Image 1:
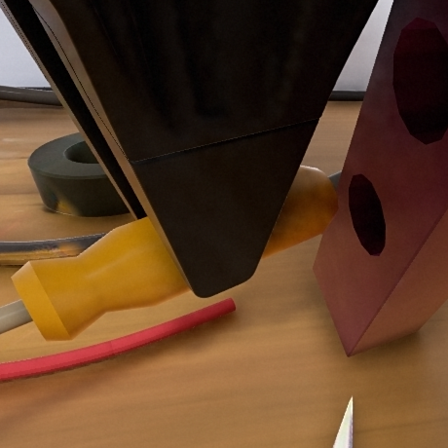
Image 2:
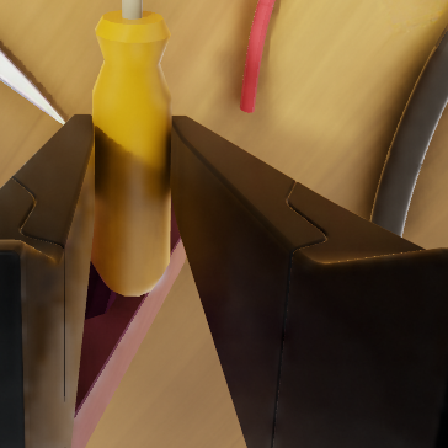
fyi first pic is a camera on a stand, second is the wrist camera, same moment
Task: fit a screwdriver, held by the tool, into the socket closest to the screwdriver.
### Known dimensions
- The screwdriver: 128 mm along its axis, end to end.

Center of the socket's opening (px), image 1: (366, 215)
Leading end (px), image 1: (326, 191)
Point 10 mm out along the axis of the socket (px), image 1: (323, 225)
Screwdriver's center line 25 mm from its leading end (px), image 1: (224, 232)
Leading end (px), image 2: (128, 278)
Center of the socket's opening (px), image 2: (74, 279)
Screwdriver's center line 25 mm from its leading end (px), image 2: (130, 171)
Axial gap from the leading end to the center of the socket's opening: 4.8 mm
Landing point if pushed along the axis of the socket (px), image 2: (123, 296)
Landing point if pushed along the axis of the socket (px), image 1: (345, 187)
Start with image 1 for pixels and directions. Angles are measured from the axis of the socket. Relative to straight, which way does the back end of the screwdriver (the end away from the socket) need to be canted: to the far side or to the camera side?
Far side
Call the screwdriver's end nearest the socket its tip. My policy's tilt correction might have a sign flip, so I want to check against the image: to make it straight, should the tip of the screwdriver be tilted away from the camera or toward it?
The tip should be tilted toward the camera.
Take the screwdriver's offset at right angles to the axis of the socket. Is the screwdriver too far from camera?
Yes
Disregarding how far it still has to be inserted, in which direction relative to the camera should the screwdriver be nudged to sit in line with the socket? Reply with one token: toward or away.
toward
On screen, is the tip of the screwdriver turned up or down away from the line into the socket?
up
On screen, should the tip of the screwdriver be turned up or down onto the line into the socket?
down
